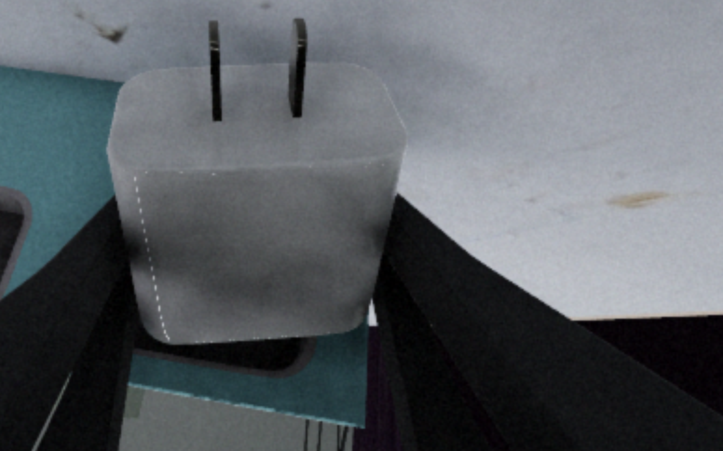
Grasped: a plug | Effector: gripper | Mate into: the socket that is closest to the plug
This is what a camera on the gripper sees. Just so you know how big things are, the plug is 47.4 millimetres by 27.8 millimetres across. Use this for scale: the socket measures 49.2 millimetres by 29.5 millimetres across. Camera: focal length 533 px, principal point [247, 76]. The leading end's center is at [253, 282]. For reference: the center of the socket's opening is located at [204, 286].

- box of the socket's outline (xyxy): [81, 208, 316, 378]
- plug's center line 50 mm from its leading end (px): [256, 101]
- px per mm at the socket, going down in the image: 4.6
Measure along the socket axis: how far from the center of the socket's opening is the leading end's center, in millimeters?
Unclear when looking along the axis: about 0 to 12 mm. A look from the side would help.
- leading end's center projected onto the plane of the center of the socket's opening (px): [253, 289]
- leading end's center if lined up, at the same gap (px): [202, 280]
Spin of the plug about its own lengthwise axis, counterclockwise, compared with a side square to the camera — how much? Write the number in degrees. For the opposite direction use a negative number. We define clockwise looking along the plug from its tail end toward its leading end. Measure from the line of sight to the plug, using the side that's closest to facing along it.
5.3
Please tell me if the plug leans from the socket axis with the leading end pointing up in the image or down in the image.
down
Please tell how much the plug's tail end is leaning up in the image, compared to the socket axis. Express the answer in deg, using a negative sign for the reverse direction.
23.0
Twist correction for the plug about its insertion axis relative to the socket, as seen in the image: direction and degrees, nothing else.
clockwise 12.8°
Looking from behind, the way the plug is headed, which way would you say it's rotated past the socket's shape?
Counterclockwise.
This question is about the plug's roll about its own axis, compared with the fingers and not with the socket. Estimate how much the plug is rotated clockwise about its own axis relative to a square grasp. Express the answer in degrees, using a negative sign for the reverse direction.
-2.8
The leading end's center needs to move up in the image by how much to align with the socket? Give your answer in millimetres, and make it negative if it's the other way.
0.5
